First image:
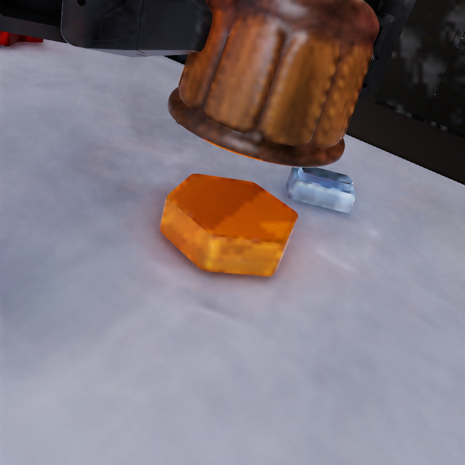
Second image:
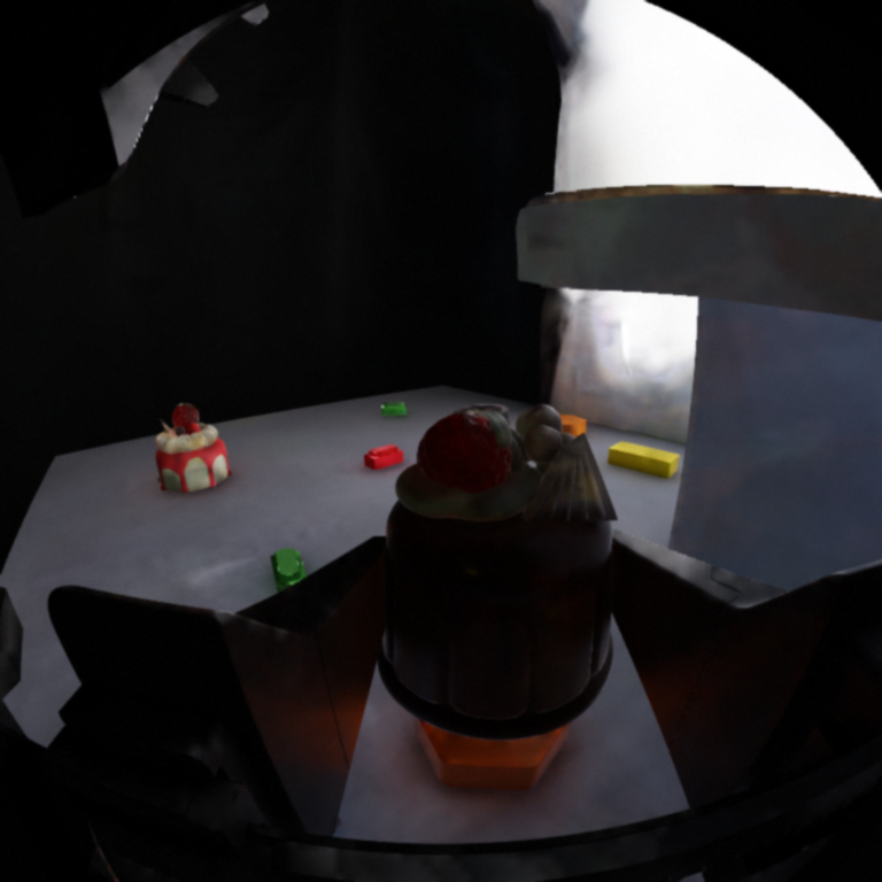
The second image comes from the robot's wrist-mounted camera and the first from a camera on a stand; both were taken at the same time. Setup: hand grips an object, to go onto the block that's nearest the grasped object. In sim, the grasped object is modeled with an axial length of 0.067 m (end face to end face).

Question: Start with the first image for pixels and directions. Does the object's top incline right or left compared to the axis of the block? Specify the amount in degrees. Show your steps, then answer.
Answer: Bottom at (255, 128)
30 mm back along its center line: (283, 40)
If it were straight, that would be at (281, 39)
The difference has a component of 1.1 px right
At about 3.14 px/mm, that's 1.1 / 3.14 = 0.4 mm
Its top leans asin(0.4 / 30) = 1° that way, so its bottom points left
=> Right, 1 degree
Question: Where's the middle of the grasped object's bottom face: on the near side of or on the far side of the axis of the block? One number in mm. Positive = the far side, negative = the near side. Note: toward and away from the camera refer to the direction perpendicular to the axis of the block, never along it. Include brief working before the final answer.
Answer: The first image: bottom at (255, 128), block at (235, 204)
The second image: bottom at (497, 650), block at (493, 707)
Let g be the gap along the axis, d the offset away from the first image's camera, and s the offset to the right in the first image
s ≈ -0.8 mm
In the first image it looks 27.7 mm out along the axis: 0.89 g + 0.45 d = 27.7
In the second image it looks 15.9 mm out along the axis: 0.64 g - 0.73 d + 0.24 s = 15.9
Solving: g = 29.3 mm, d = 3.6 mm
=> 3.6
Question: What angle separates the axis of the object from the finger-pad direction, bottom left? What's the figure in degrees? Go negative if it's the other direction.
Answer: 0
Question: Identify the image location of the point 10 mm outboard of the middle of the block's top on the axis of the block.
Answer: (242, 181)
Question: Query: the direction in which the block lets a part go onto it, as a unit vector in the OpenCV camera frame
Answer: [-0.25, 0.83, 0.50]
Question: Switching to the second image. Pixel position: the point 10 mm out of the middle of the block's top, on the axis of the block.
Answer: (495, 687)
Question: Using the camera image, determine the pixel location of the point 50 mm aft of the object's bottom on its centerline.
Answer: (504, 481)
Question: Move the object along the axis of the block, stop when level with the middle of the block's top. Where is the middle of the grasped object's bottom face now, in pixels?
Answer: (491, 715)
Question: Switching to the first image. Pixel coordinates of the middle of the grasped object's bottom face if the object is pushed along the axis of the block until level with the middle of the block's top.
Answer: (234, 200)
